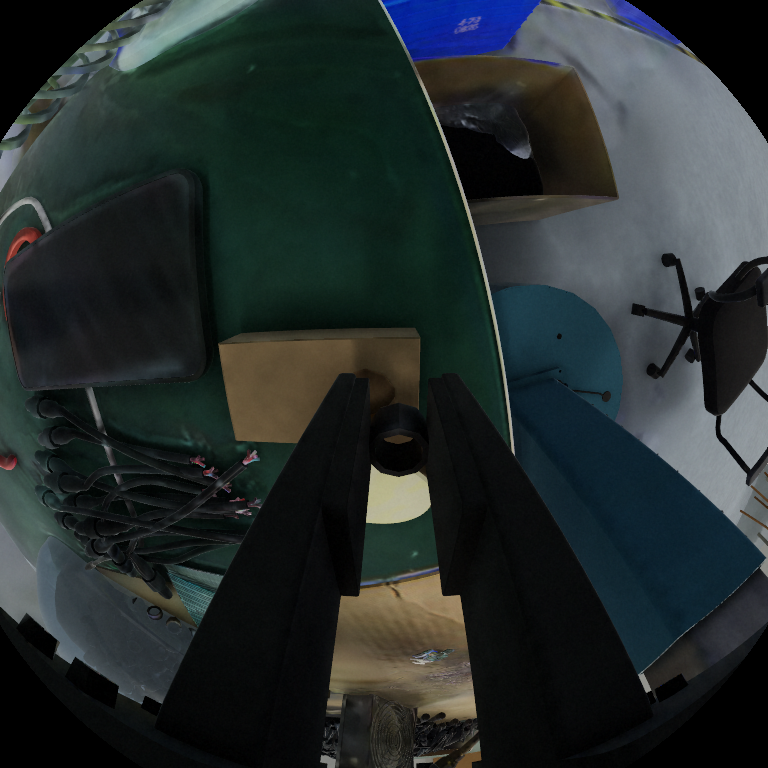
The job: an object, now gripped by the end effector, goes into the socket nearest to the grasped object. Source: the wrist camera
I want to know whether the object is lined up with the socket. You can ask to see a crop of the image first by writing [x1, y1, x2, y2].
[290, 320, 470, 500]
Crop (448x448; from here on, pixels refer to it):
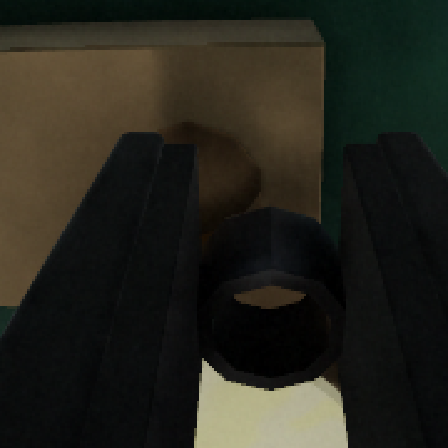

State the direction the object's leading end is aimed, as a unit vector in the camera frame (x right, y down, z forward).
[0.02, -0.46, 0.89]

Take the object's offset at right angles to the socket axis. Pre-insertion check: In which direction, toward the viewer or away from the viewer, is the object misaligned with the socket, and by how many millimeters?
Away from the viewer, 3 mm

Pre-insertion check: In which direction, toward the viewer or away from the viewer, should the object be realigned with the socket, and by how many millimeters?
Toward the viewer, 3 mm

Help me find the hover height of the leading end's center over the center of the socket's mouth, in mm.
12

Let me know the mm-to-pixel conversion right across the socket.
8.7

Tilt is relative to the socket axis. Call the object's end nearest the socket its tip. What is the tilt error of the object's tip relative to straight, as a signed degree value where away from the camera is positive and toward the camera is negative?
-8°

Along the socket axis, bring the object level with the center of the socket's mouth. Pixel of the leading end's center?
(266,219)

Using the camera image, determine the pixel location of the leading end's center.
(269,266)

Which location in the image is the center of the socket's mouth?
(190,192)
